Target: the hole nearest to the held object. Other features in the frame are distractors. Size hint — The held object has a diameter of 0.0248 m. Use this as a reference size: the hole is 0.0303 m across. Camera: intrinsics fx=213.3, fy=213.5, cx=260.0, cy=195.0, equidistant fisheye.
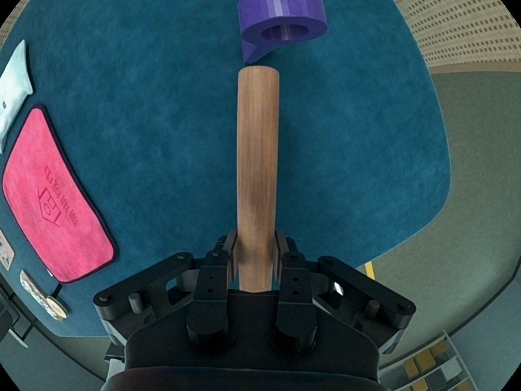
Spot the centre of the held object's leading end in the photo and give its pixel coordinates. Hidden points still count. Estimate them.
x=258, y=70
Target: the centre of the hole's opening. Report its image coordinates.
x=284, y=33
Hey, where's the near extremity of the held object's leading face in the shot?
x=257, y=64
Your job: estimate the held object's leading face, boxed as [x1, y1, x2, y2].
[239, 64, 278, 75]
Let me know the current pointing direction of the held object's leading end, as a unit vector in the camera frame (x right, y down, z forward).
[0.02, -0.96, -0.27]
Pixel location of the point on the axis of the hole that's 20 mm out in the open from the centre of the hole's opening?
x=289, y=62
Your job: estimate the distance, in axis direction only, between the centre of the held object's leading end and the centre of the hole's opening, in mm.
23.5 mm
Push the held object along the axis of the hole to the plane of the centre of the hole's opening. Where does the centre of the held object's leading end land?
x=254, y=36
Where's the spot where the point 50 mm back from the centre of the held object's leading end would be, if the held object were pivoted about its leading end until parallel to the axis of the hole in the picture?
x=268, y=148
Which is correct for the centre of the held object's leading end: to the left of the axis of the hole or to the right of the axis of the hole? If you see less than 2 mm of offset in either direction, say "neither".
Left
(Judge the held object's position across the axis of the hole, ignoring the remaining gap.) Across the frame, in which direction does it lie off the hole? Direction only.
left
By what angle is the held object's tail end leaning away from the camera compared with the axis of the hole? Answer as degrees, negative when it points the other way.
-7
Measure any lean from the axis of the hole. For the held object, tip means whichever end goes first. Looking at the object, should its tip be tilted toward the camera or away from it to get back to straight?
toward
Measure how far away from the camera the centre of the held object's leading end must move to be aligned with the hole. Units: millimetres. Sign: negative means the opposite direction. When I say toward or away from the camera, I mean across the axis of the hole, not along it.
-0.2
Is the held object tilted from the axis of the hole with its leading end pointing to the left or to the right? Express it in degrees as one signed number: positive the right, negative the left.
+8
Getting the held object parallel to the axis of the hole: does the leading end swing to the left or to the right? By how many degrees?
Left, 8 degrees
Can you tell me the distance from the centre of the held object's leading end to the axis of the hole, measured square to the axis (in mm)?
18.9 mm
